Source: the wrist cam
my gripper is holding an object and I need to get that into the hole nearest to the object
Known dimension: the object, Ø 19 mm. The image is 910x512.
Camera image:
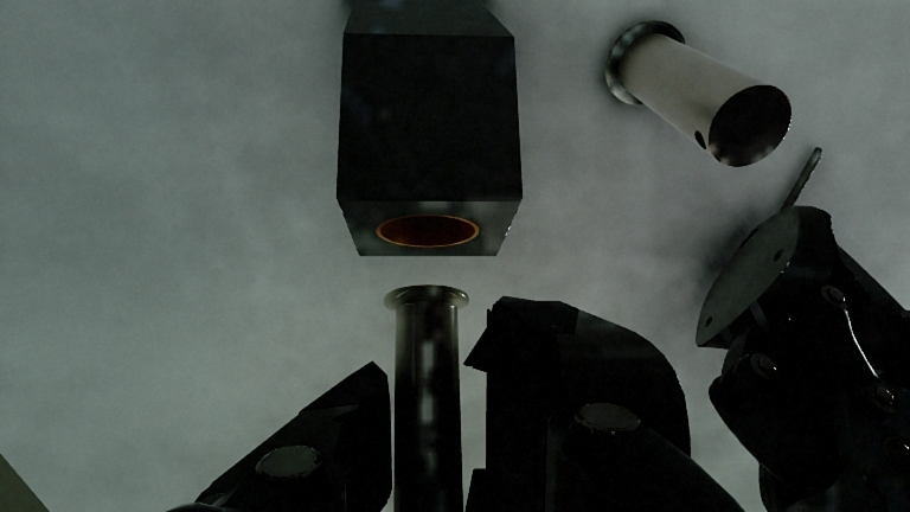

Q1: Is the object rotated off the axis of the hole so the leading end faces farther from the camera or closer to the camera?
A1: farther

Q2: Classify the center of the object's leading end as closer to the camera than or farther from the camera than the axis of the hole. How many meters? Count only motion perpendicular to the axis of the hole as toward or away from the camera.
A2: farther, 0.002 m

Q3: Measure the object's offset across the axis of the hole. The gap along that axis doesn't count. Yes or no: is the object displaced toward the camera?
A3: No
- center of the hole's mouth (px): (427, 232)
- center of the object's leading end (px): (426, 295)
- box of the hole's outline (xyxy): [380, 216, 475, 245]
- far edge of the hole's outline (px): (427, 245)
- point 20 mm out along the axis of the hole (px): (428, 319)
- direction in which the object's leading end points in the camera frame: [-0.03, -0.94, 0.33]
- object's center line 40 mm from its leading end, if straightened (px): (427, 488)
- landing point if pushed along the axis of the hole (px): (426, 234)
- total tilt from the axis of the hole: 4 degrees
